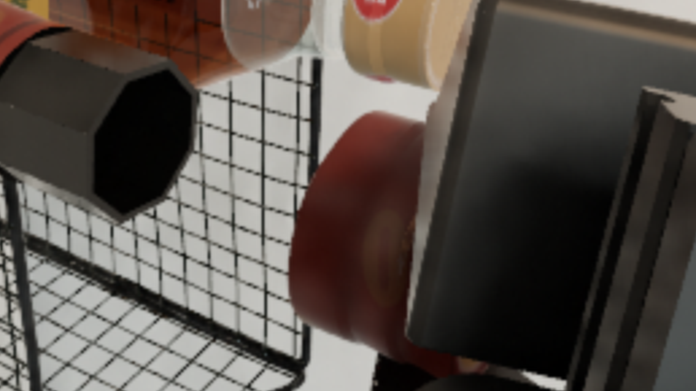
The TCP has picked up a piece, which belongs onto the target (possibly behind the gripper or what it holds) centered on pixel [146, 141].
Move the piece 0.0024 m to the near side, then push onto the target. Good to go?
Yes. It's already straight, so go ahead.
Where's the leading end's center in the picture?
(342, 214)
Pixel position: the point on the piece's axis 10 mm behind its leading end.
(404, 237)
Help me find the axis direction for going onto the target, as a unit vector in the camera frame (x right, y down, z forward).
[-0.87, -0.25, 0.43]
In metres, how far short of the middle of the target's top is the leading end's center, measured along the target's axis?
0.0347 m
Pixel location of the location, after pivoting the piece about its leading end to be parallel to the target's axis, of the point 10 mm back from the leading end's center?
(405, 236)
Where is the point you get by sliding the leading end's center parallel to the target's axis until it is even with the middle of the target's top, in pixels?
(154, 145)
